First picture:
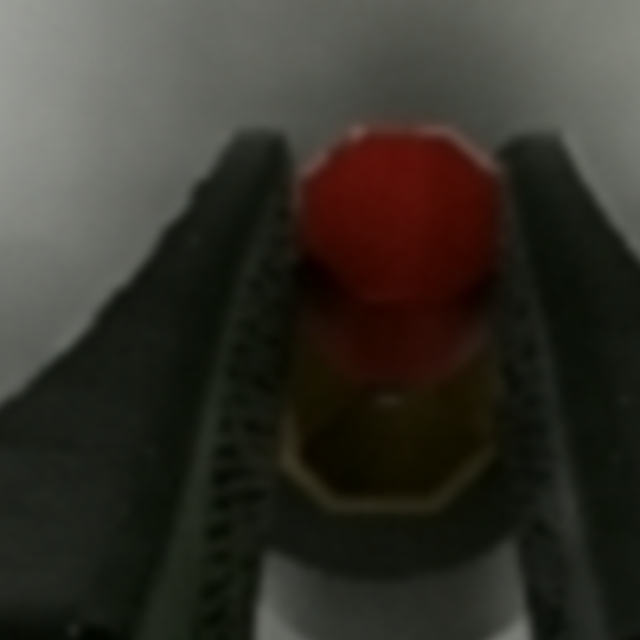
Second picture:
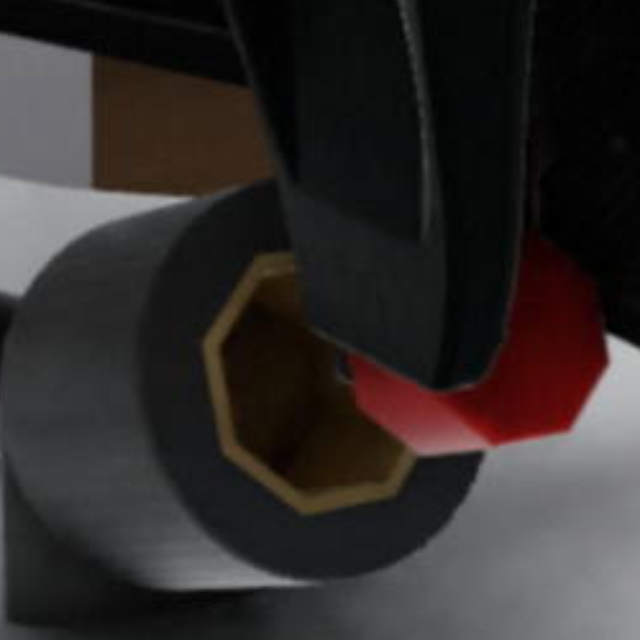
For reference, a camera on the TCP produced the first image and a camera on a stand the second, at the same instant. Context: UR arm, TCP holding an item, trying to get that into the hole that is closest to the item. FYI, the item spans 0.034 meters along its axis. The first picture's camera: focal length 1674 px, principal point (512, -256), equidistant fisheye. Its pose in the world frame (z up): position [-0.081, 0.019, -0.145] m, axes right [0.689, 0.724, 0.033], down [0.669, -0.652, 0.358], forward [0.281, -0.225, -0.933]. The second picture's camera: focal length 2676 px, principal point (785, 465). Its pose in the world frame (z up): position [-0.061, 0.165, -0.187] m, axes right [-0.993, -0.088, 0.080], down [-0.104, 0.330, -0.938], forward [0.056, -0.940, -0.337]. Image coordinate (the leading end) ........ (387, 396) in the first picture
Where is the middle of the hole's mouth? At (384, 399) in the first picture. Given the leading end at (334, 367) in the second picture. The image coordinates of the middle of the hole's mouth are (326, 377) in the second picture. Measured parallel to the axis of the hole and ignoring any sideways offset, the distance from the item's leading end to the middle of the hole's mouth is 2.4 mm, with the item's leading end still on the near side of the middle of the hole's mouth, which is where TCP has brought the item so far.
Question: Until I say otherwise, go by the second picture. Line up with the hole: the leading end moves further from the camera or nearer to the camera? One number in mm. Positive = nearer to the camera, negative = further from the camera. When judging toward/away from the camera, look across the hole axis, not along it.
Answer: -0.4

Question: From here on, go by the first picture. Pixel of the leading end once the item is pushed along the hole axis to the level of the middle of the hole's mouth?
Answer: (388, 406)

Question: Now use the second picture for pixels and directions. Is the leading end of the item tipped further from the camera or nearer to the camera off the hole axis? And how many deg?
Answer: further, 6°

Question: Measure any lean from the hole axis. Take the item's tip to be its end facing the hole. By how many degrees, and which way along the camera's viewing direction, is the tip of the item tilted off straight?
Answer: 6° away from the camera

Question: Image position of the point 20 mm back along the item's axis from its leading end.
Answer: (437, 350)

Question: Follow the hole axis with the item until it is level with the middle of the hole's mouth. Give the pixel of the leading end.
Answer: (321, 370)

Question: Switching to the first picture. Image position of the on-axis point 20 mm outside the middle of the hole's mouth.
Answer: (370, 301)

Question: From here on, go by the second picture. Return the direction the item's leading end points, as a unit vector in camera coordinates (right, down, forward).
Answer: [-0.57, 0.04, 0.82]

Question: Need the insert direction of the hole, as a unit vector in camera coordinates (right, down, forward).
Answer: [-0.65, 0.05, 0.76]

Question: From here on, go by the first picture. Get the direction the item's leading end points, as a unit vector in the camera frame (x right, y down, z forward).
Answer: [-0.10, 0.74, 0.67]

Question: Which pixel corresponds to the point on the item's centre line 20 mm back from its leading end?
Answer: (397, 297)

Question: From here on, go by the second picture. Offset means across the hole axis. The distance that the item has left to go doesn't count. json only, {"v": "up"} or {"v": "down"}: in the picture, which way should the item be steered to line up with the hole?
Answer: {"v": "down"}

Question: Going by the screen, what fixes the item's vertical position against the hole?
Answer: Bring it lower

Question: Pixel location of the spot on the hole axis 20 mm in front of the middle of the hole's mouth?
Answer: (447, 359)

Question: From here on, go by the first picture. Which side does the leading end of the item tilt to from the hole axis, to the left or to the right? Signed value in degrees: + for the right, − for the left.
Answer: -6

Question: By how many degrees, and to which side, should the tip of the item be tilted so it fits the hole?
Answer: 6° to the right
